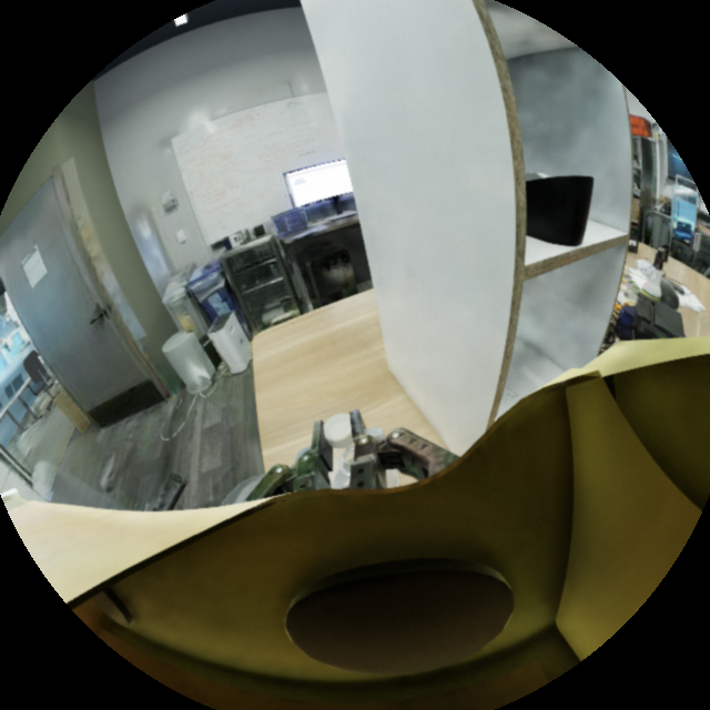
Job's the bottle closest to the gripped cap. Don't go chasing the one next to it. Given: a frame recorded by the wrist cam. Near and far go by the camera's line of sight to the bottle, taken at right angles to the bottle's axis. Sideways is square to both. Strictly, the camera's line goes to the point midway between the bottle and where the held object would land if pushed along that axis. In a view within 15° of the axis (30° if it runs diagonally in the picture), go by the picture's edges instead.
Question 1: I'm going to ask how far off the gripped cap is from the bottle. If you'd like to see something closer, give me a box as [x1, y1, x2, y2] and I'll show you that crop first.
[300, 400, 420, 520]
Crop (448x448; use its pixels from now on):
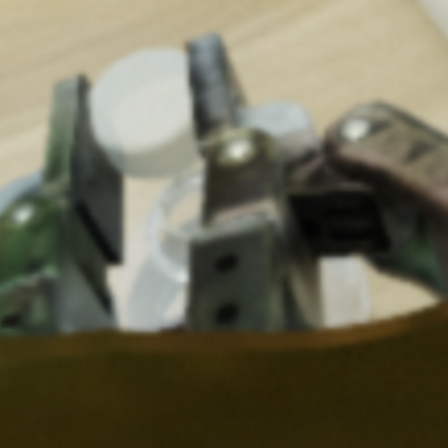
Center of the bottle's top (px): (198, 201)
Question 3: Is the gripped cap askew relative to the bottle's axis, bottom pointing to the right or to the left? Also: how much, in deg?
5° right
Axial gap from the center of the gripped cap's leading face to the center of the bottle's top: 24 mm
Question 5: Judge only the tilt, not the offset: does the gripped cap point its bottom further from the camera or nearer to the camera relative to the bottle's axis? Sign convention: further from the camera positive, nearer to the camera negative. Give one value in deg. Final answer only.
-3
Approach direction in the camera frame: [0.21, 0.77, 0.61]
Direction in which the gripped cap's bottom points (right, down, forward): [0.31, 0.76, 0.57]
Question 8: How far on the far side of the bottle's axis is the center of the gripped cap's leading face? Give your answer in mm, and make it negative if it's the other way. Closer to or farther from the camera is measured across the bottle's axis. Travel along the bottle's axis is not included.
4
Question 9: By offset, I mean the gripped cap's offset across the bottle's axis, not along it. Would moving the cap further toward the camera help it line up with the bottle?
Yes
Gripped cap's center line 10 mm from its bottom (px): (145, 99)
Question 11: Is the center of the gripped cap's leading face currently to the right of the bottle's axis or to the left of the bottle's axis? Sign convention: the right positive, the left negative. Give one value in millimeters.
-1
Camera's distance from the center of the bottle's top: 21.8 cm
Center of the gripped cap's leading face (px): (162, 127)
